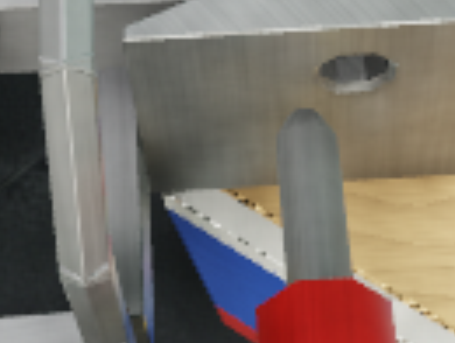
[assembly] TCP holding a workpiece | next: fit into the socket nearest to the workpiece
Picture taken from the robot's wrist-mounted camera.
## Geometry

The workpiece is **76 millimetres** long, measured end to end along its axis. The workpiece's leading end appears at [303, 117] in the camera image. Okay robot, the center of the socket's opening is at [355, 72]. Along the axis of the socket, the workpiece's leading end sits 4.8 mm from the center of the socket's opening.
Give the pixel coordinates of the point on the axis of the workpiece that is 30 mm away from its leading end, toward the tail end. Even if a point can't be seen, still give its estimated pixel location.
[321, 297]
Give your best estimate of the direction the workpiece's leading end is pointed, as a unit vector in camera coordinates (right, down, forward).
[-0.04, -0.69, 0.73]
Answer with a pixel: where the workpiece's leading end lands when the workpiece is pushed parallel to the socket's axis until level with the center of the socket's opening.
[301, 86]
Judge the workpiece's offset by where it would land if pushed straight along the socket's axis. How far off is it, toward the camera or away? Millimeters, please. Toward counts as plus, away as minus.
-2.6 mm
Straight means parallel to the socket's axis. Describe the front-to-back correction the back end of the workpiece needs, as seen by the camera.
Leaning away from the camera
